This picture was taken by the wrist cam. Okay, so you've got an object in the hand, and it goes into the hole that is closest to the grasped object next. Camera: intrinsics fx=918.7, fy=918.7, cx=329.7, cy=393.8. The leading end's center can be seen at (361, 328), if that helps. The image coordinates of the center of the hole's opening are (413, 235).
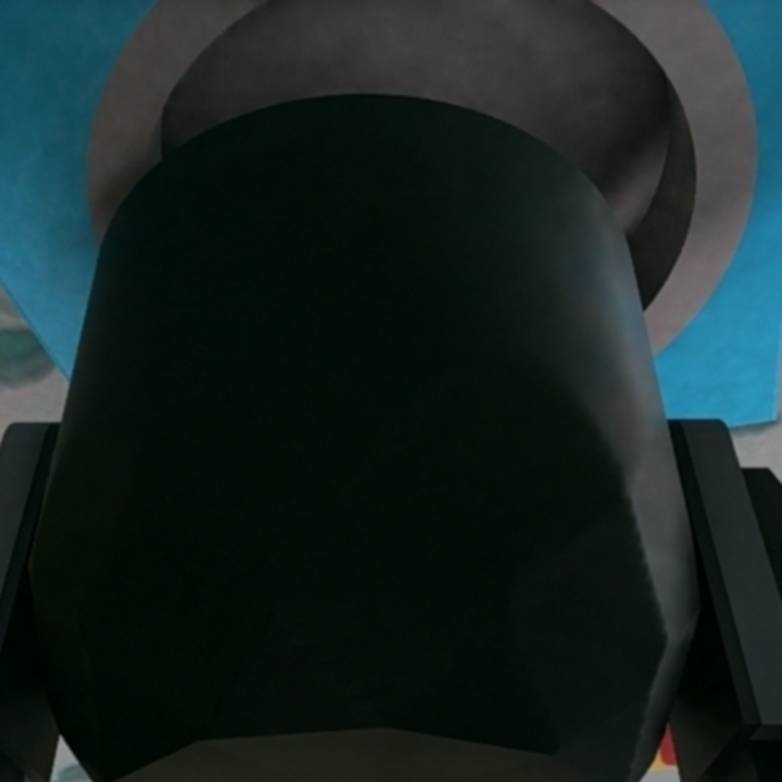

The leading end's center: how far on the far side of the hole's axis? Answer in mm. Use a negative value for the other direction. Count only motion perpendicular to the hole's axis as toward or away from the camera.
10
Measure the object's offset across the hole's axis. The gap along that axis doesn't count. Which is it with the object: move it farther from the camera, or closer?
Move it closer to the camera, 10 mm.
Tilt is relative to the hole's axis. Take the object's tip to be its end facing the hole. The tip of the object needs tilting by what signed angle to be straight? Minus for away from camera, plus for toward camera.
-3°
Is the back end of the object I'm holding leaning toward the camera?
No.
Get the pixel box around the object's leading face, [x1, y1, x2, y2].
[95, 93, 634, 479]
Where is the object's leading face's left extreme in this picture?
(102, 334)
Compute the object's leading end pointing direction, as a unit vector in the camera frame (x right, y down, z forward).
[0.02, -0.76, 0.64]
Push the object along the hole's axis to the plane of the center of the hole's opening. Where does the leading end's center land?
(362, 289)
